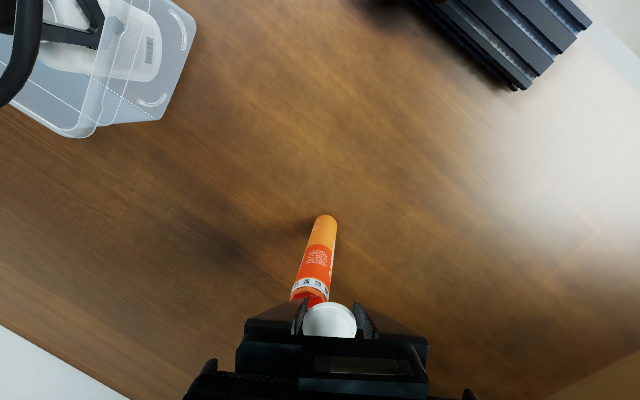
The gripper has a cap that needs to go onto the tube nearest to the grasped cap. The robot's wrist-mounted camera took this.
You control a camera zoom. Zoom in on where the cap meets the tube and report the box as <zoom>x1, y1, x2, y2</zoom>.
<zoom>290, 250, 430, 390</zoom>
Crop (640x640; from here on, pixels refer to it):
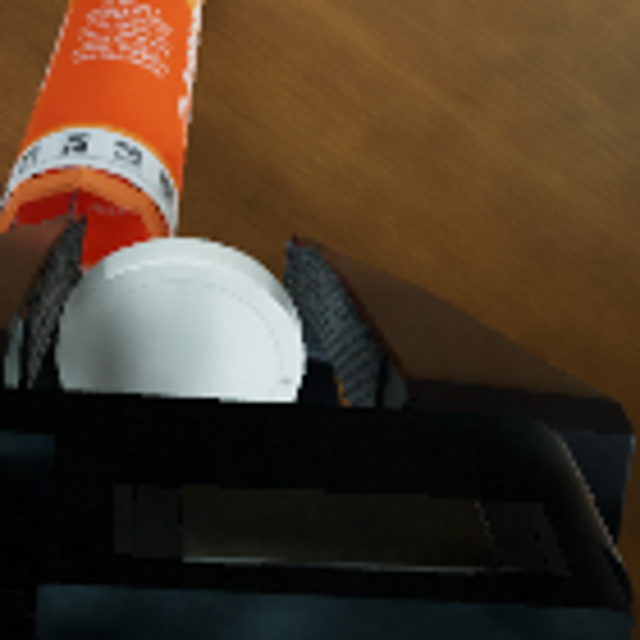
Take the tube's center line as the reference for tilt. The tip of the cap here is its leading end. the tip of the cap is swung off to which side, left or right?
left
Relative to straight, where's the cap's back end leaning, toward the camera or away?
It's leaning toward the camera.
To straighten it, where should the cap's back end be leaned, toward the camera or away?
It should be leaned away from the camera.
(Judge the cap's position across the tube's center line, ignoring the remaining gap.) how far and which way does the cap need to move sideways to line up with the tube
16.2 mm left
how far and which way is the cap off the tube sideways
16.2 mm right
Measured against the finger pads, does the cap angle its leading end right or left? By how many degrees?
Unclear from this view: probably between 23 degrees left and 7 degrees right. A closer look or another angle would help.
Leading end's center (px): (179, 336)
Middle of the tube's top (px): (80, 257)
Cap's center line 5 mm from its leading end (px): (179, 364)
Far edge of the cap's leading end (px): (163, 429)
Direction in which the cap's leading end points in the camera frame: [0.04, -0.29, 0.96]
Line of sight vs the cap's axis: 43 degrees
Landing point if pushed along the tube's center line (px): (185, 276)
